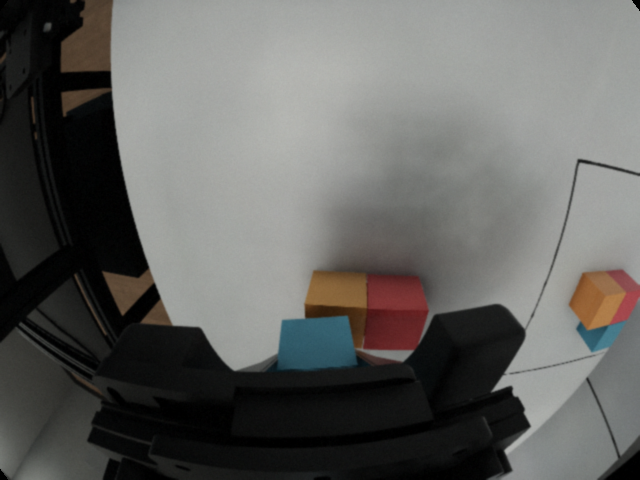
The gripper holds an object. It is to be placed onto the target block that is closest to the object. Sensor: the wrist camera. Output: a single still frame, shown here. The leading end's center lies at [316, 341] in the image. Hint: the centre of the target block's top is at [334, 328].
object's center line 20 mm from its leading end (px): [317, 364]
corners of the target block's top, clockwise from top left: [303, 303], [367, 307], [362, 349], [306, 345]
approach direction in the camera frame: [0.13, -0.45, 0.89]
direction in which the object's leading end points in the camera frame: [-0.04, -0.39, 0.92]
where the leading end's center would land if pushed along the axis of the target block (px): [319, 327]
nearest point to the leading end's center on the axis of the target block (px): [333, 342]
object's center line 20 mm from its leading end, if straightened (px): [312, 365]
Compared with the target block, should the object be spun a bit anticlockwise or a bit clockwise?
clockwise
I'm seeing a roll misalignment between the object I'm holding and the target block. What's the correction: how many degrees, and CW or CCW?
2° CW
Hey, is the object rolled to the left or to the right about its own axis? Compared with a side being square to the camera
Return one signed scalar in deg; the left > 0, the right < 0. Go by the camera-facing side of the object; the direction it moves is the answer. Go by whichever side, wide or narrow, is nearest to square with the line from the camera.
2
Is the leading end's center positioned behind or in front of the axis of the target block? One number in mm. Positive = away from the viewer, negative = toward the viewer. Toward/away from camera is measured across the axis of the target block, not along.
1.3
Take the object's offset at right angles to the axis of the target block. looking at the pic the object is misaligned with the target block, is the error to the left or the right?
to the left
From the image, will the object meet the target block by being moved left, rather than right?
No
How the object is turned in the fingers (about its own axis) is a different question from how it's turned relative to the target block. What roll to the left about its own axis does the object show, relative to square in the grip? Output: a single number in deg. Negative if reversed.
1
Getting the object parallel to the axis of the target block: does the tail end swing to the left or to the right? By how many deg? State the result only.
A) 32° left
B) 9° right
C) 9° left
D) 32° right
C
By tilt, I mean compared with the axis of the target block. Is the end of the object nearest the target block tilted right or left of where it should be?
left
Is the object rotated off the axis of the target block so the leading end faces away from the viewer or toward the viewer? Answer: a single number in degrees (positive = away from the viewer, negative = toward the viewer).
5
